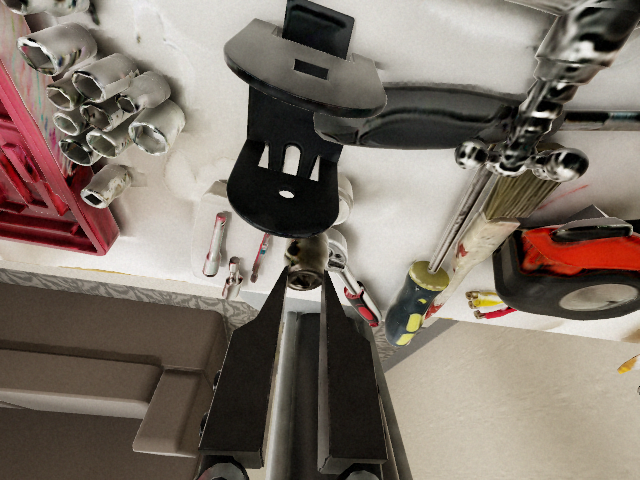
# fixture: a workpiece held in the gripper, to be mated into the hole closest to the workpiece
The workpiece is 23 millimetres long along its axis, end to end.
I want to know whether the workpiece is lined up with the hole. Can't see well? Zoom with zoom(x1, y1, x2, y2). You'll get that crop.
zoom(220, 150, 390, 320)
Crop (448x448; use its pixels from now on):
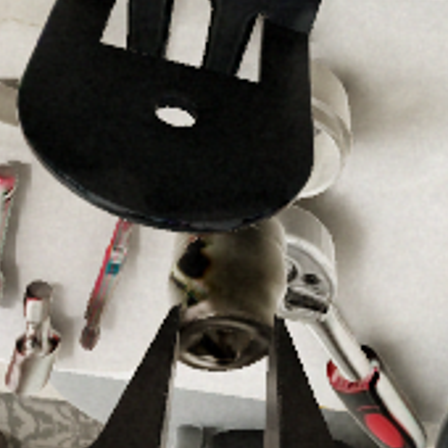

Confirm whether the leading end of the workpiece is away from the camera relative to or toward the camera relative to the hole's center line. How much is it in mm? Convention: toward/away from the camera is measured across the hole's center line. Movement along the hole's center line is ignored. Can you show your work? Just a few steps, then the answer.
Leading end at (230,241), hole at (289,159)
Gap along the axis ≈ 29.1 mm
Pushed straight in, it lands at (239,134)
Its miss has a component of 21.9 px toward the camera
Scale that way ≈ 3.68 px/mm
Offset = 21.9 / 3.68 = 6.0 mm
Answer: 6.0 mm toward
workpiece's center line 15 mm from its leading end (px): (224,310)
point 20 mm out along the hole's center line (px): (288,228)
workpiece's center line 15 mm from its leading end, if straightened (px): (223,310)
